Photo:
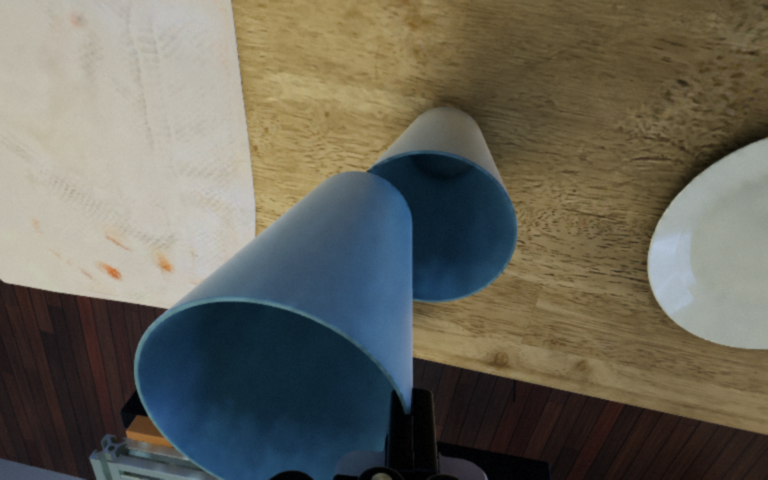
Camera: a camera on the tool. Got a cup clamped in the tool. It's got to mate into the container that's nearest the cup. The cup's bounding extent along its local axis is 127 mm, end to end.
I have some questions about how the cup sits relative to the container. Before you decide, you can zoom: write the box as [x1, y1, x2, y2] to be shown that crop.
[150, 0, 610, 460]
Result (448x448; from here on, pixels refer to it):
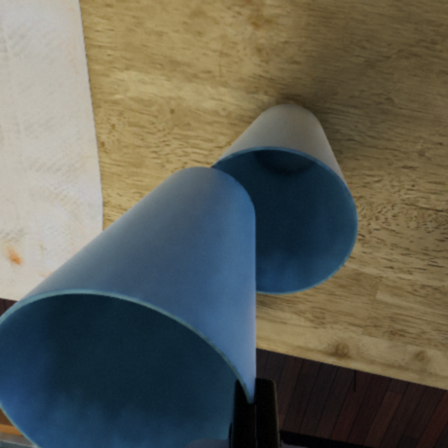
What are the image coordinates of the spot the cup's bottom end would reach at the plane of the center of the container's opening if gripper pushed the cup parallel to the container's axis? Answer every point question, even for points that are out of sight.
(205, 210)
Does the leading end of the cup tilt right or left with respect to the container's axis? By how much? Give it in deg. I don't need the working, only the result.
right, 1 degree
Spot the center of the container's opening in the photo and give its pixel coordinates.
(270, 226)
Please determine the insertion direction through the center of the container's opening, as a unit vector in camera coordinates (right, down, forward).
[0.16, -0.51, 0.84]
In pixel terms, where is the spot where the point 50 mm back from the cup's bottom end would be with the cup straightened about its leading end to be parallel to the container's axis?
(182, 266)
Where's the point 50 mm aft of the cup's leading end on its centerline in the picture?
(179, 266)
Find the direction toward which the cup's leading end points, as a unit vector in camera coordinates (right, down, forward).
[0.18, -0.50, 0.84]
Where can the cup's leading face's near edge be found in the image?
(216, 167)
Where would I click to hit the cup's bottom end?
(205, 212)
